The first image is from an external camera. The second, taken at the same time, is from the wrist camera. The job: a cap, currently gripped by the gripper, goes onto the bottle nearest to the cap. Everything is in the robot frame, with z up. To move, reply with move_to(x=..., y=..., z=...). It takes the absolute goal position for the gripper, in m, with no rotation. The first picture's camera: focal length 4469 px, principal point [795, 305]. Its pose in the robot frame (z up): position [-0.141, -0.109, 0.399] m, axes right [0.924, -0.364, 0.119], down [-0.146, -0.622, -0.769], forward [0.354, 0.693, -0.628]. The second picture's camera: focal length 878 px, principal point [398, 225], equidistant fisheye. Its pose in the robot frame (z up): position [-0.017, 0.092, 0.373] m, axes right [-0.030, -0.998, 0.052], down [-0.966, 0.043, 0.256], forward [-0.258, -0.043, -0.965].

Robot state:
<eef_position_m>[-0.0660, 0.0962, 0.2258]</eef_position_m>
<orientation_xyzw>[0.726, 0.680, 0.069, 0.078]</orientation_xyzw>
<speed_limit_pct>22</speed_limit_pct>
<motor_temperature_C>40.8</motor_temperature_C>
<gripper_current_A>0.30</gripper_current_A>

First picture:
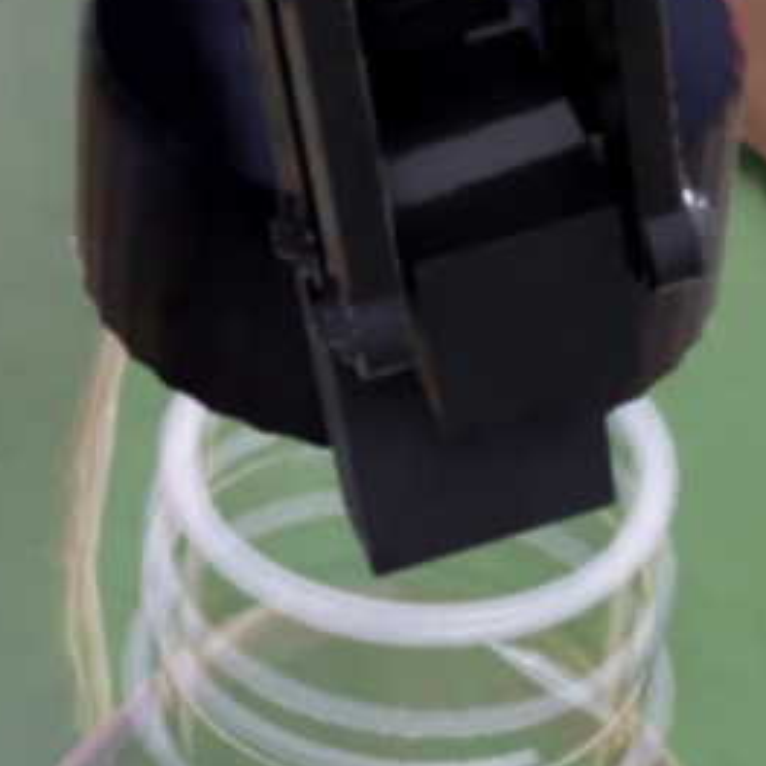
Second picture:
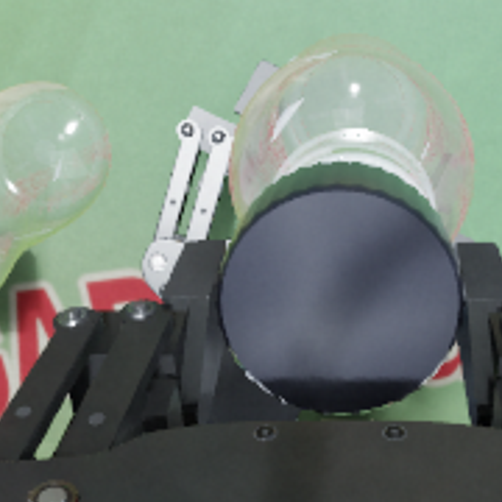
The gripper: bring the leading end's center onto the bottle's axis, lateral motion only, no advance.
move_to(x=-0.0643, y=0.0943, z=0.2258)
